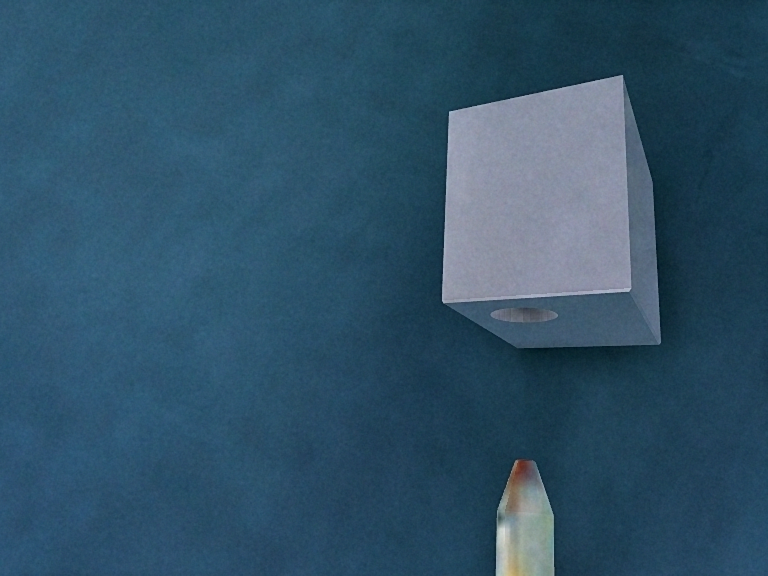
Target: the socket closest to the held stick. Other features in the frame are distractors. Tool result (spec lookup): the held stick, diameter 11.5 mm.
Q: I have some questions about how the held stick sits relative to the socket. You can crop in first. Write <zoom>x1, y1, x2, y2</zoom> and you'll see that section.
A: <zoom>310, 226, 660, 576</zoom>
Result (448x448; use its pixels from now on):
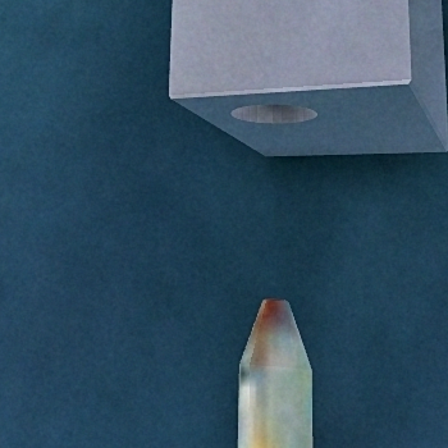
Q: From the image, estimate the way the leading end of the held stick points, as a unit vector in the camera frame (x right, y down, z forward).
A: [0.08, -0.94, 0.34]
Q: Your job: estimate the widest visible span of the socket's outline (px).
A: 86 px
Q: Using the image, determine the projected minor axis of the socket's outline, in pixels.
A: 19 px
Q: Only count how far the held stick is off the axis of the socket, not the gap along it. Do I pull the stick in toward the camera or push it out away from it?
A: Push it out away from the camera, 1.7 mm.
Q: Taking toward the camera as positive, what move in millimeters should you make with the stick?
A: -1.7 mm
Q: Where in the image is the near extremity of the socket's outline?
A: (273, 104)
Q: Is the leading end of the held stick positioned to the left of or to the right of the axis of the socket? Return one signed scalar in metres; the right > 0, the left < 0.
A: 0.0005
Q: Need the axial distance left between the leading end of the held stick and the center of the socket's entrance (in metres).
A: 0.0323 m
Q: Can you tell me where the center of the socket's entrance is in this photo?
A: (273, 114)
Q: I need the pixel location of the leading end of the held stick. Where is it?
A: (275, 299)
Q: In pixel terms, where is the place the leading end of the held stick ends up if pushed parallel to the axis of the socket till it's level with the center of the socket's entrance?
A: (276, 112)
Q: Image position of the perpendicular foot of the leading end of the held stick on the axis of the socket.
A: (272, 299)
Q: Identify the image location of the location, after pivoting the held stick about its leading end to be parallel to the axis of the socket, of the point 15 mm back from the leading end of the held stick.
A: (275, 395)
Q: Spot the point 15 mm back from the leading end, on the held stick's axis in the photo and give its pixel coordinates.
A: (275, 395)
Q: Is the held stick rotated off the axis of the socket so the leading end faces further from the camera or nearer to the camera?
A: further
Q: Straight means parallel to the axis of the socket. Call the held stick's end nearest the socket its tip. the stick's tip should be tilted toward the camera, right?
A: yes
